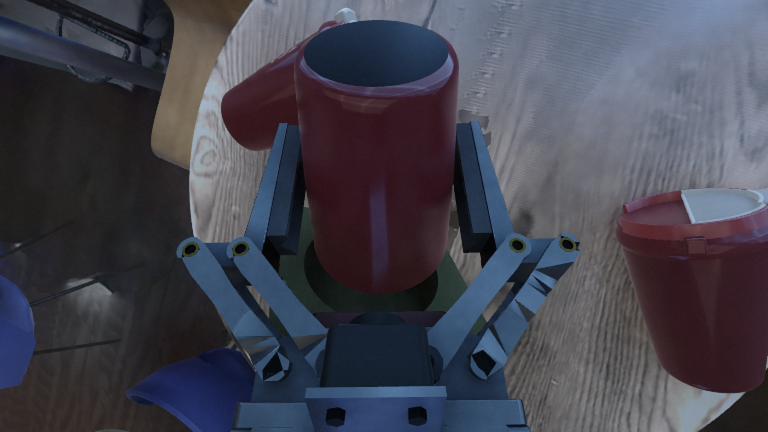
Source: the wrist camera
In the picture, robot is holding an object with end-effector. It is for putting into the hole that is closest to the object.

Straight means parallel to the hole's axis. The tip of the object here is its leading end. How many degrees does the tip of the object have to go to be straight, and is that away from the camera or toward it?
16°, toward the camera

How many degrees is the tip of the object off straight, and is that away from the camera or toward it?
16°, away from the camera

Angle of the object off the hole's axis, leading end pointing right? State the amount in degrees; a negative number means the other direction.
10

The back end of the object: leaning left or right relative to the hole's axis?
Left

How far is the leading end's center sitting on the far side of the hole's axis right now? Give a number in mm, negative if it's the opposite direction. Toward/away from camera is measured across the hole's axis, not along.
8

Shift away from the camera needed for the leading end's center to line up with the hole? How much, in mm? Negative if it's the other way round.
-8

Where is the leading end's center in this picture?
(380, 232)

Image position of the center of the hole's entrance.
(373, 264)

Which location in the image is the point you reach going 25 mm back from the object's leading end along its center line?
(380, 206)

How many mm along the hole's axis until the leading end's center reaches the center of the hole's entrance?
21 mm

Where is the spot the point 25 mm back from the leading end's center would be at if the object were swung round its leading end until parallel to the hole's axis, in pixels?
(389, 200)

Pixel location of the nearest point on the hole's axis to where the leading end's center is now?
(380, 240)

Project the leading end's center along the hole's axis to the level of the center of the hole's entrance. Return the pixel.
(373, 256)

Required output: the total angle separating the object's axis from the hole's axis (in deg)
19
